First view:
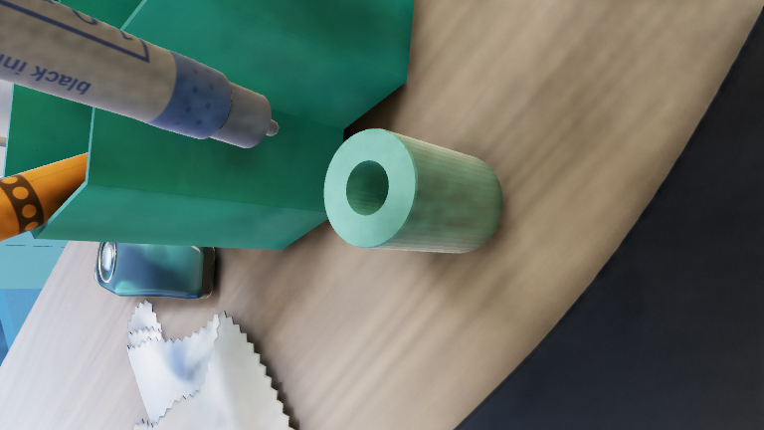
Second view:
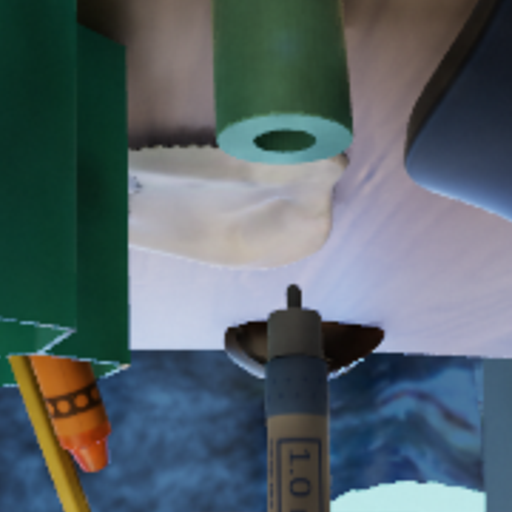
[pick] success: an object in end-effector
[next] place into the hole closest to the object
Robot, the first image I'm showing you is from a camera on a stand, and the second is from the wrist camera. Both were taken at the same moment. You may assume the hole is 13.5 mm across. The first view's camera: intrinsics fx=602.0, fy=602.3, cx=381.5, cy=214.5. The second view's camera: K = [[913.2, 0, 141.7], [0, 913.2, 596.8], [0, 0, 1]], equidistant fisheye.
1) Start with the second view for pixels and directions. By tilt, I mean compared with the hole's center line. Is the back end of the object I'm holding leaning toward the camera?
Yes.

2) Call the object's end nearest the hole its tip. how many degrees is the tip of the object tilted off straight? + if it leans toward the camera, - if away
-5°

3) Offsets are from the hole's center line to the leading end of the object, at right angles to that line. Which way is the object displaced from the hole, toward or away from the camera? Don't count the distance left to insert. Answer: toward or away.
toward

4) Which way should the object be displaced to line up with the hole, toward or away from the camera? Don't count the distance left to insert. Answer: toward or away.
away
